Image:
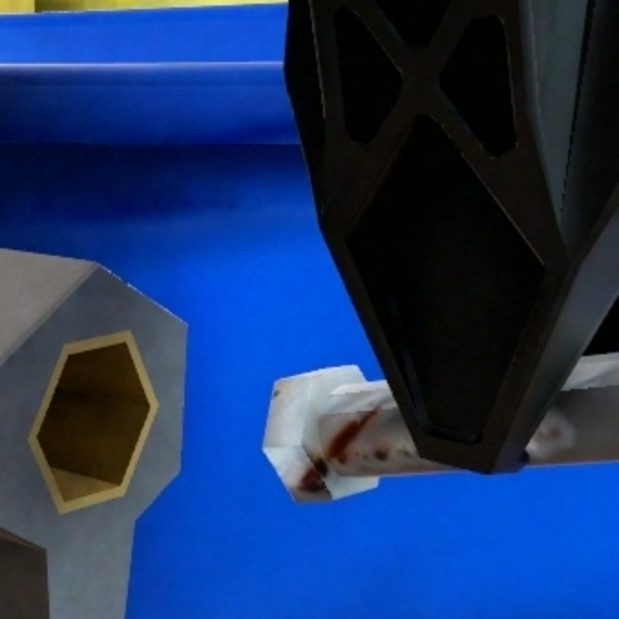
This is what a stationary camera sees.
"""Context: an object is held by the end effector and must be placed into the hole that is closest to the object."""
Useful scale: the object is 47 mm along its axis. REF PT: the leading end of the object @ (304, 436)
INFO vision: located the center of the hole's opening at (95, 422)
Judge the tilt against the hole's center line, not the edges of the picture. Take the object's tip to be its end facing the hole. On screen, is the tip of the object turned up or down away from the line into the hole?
down
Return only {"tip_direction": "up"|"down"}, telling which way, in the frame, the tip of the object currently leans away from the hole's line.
{"tip_direction": "down"}
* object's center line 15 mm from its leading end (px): (472, 420)
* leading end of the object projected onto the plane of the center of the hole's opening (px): (101, 391)
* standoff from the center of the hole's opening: 21.6 mm
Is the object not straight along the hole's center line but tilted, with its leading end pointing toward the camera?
no
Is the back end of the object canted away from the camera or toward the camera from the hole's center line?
toward
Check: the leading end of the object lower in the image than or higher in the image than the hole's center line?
higher
